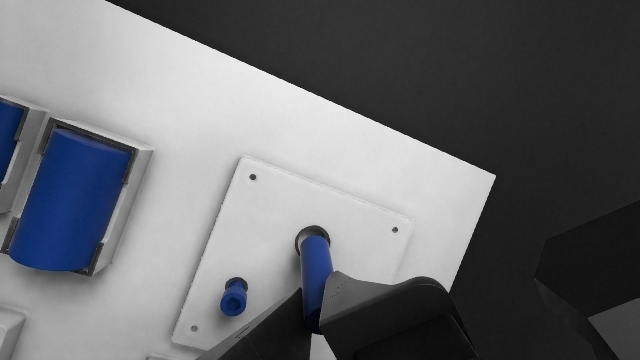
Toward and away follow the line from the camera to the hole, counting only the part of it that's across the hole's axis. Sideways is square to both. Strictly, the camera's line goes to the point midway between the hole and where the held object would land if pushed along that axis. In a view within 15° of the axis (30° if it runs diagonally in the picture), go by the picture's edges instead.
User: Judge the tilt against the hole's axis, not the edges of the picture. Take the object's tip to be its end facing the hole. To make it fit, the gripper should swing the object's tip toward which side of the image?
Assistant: Left
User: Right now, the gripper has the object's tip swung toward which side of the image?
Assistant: Right
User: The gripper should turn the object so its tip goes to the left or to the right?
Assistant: So the tip goes to the left.
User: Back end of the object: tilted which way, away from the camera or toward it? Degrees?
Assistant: Away from the camera, 16°
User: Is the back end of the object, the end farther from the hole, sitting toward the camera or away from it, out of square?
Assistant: Away from it
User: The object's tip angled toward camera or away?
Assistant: toward
